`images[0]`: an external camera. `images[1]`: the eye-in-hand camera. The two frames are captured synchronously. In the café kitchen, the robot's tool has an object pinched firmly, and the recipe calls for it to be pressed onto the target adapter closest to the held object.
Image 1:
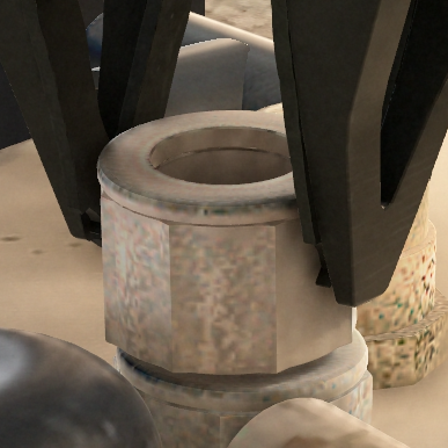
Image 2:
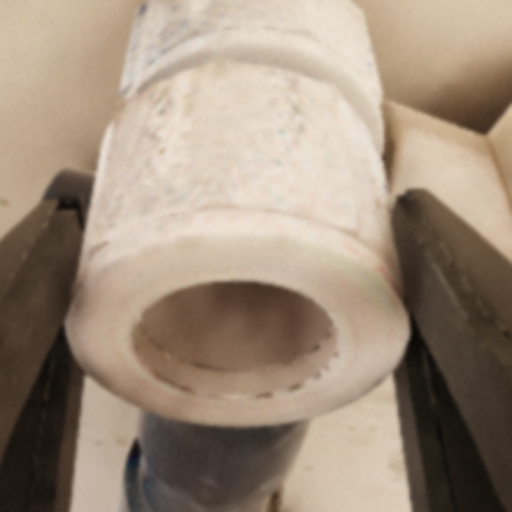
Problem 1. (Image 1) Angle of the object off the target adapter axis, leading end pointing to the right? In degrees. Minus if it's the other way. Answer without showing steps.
1.7
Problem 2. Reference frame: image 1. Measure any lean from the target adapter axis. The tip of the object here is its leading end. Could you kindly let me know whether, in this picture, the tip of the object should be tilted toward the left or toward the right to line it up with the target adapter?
The tip should be tilted toward the left.
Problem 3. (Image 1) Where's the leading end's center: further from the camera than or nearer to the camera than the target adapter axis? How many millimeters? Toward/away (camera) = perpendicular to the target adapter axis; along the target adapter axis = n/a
Further, 0.5 mm
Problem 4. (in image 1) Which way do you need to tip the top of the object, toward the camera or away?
away
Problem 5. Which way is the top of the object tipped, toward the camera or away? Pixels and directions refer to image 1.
toward
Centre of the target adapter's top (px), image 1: [242, 341]
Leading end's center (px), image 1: [231, 321]
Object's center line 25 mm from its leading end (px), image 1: [228, 166]
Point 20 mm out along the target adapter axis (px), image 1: [243, 216]
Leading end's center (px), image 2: [237, 168]
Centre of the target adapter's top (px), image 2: [249, 152]
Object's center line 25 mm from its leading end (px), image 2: [236, 329]
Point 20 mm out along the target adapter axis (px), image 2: [250, 263]
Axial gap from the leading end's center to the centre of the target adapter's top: 3.0 mm
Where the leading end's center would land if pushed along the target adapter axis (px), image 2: [237, 154]
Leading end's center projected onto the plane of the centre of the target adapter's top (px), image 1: [231, 340]
